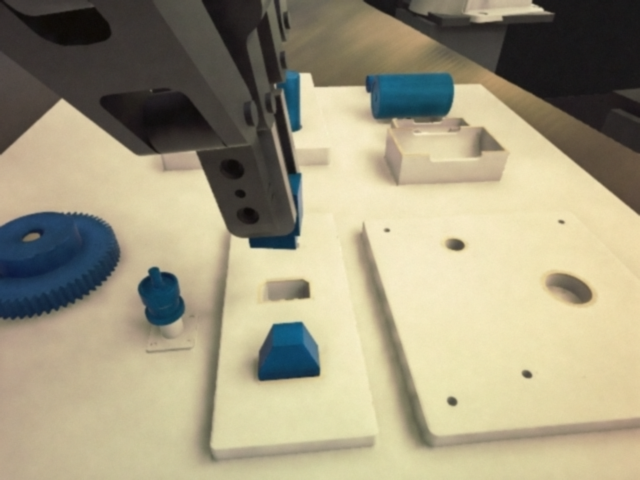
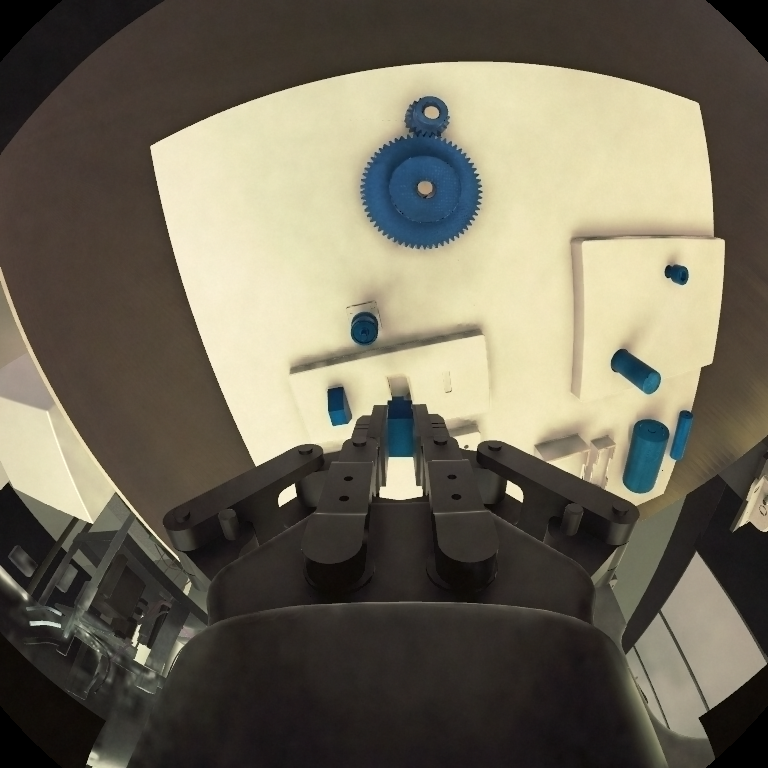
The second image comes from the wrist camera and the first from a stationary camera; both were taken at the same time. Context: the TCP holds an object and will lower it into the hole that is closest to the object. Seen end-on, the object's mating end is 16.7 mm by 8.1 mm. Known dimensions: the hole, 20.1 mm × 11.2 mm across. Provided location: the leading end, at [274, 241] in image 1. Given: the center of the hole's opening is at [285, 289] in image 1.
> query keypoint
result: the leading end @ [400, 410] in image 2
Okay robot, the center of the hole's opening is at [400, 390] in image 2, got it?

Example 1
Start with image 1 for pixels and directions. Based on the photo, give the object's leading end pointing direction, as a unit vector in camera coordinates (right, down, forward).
[0.01, 0.73, 0.68]
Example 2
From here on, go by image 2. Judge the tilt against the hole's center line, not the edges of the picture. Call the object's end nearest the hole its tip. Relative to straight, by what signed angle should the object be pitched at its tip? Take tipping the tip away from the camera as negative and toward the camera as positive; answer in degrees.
+2°
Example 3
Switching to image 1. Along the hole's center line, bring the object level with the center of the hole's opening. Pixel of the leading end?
[278, 293]
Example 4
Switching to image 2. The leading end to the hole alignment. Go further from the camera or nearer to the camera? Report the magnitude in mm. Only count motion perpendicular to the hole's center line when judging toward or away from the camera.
further, 3 mm
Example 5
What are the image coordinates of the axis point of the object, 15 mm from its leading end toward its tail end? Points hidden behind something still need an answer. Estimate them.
[400, 426]
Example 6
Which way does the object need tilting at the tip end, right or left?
Left
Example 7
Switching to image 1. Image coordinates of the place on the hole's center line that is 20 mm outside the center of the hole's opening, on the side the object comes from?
[283, 252]
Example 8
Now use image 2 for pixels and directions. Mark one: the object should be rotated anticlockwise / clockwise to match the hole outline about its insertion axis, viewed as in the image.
anticlockwise
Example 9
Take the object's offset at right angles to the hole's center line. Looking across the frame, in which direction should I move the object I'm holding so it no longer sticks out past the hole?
To the right.
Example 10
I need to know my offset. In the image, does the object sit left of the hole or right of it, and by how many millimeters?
Left of it, 2 mm
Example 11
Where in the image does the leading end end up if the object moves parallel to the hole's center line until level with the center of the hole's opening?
[396, 387]
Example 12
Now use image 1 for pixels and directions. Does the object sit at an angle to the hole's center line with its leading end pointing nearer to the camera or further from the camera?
further
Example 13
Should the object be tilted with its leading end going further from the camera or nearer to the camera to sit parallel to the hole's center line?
nearer
